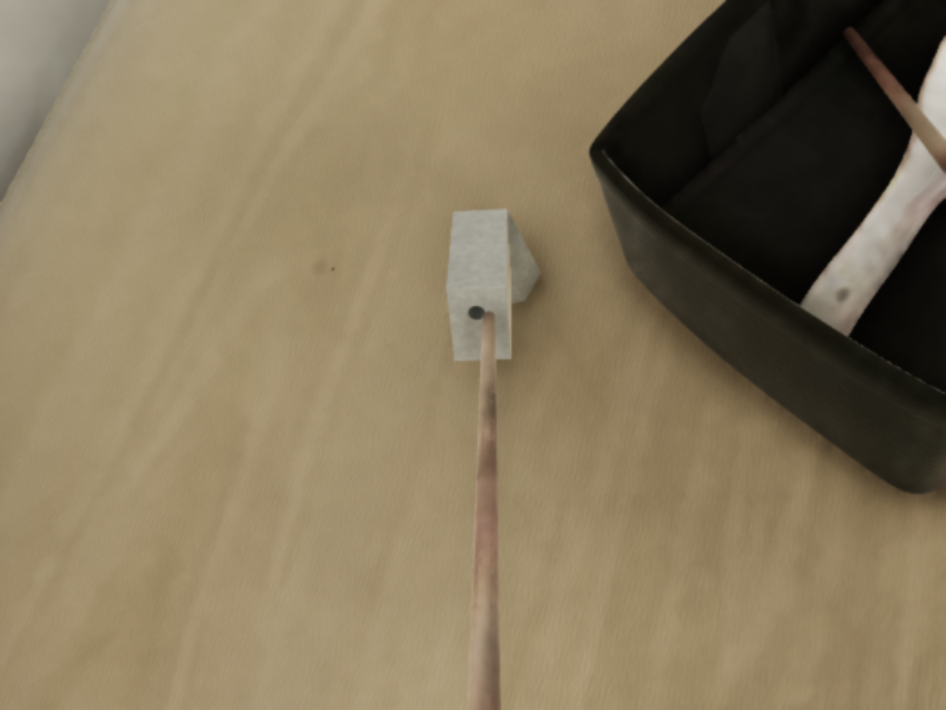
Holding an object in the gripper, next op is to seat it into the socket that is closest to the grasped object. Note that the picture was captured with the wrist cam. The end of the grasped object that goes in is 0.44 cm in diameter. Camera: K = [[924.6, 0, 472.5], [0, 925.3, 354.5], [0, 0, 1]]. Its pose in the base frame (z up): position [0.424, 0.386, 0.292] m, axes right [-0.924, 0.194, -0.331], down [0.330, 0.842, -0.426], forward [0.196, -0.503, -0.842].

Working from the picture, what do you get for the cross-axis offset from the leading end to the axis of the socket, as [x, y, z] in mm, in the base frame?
[3.4, -1.0, 1.7]

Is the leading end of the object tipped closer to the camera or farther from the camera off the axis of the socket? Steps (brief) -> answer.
If it were straight, the object would be seen about 38° from end-on
It's seen about 30° from end-on
Its back end leans 38 - 30 = 8° closer to the camera, so its leading end points farther from the camera
Final answer: Farther

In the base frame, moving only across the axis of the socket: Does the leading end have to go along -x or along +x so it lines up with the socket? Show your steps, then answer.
Move right ≈ -3.9 mm, along [-0.91, 0.23, -0.34]
Move farther from the camera ≈ -0.4 mm, along [0.40, 0.31, -0.86]
x: -3.9 × -0.91 + -0.4 × 0.4 = 3.4 mm
Final answer: +x

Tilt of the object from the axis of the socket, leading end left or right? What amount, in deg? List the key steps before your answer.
Leading end at x=489, y=315
50 mm back along its center line: x=487, y=410
If it were straight, that would be at x=485, y=429
The difference has a component of 1.5 px right
At about 3.73 px/mm, that's 1.5 / 3.73 = 0.4 mm
Its back end leans asin(0.4 / 50) = 0° that way
Final answer: 0°

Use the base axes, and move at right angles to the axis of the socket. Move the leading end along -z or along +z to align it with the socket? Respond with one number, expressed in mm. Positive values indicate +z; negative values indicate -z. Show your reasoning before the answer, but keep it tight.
Move right ≈ -3.9 mm, along [-0.91, 0.23, -0.34]
Move farther from the camera ≈ -0.4 mm, along [0.40, 0.31, -0.86]
z: -3.9 × -0.34 + -0.4 × -0.86 = 1.7 mm
Final answer: 1.7

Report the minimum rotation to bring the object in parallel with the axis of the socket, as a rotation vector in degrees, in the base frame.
[-7, 2, -3]
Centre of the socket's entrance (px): x=476, y=312
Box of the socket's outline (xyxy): [468, 305, 485, 319]
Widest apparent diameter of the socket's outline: 17 px
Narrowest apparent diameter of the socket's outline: 14 px
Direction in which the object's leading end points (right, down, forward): [0.02, -0.54, 0.84]
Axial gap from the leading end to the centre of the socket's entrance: 0.5 mm
